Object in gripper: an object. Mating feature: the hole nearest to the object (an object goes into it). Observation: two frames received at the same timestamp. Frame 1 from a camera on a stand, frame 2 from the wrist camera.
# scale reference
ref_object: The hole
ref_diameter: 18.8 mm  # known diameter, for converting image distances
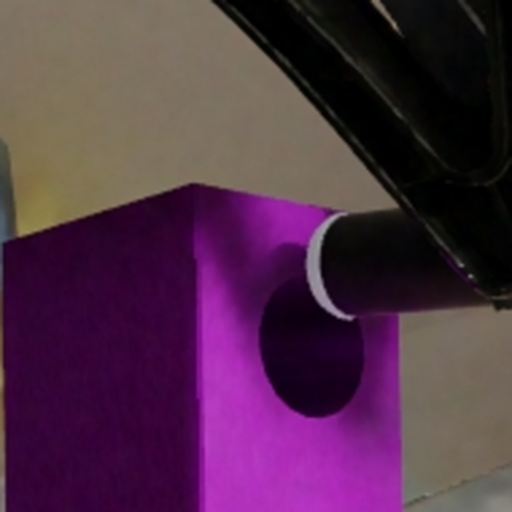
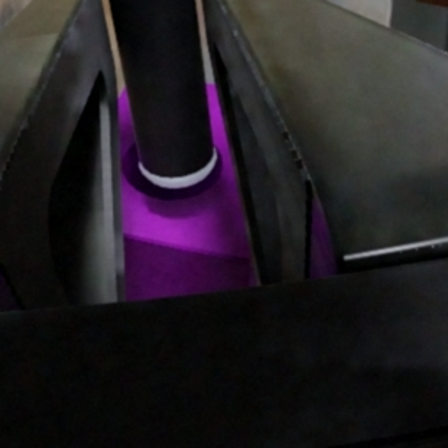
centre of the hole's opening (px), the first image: (313,347)
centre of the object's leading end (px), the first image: (330,268)
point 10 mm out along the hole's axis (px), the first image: (366,337)
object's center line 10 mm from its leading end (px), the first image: (393,261)
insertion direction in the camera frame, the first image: [-0.68, 0.03, 0.73]
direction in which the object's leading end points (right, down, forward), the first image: [-0.76, -0.03, 0.65]
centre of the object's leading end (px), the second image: (179,169)
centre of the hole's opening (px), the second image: (172,163)
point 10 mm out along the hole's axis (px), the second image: (171,123)
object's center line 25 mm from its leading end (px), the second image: (159,43)
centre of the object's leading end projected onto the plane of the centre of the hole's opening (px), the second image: (180,200)
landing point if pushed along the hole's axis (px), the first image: (289,277)

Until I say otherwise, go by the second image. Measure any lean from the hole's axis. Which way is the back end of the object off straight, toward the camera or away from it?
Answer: Away from the camera, by 5°.

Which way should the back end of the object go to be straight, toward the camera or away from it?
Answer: Toward the camera, by 5°.

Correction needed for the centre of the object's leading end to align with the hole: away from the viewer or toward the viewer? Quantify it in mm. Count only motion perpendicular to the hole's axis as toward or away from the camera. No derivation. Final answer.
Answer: away, 10 mm

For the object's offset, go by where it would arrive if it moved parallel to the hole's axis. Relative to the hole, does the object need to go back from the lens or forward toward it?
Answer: Back from the lens, 10 mm.

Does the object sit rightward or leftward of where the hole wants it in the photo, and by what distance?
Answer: Rightward, 1 mm

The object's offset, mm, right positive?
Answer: 1 mm

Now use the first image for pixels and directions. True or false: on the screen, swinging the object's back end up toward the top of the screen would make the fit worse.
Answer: False

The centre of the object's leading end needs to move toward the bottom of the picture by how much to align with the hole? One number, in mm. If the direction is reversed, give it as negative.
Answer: +9
